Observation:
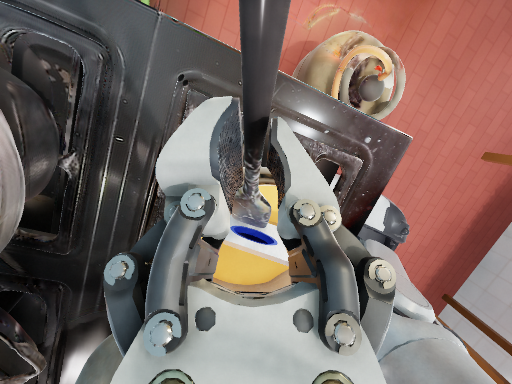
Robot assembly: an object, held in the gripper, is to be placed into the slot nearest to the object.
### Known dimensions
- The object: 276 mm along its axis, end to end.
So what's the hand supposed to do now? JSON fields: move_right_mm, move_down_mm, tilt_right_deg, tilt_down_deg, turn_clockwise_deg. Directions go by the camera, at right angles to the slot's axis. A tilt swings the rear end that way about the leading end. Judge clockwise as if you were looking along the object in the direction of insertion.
{"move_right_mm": 6.0, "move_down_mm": 11.2, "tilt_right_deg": 2, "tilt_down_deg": 10, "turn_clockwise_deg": 0}
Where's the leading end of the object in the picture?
[248, 224]
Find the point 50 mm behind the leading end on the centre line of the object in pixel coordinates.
[250, 202]
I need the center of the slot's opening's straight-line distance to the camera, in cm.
22.9 cm
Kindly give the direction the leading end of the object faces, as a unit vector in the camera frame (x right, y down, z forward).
[-0.06, 0.50, 0.86]
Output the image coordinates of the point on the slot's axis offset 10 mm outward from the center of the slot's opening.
[254, 234]
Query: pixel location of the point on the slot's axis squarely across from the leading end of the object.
[254, 235]
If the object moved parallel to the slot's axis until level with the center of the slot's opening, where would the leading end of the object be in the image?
[248, 224]
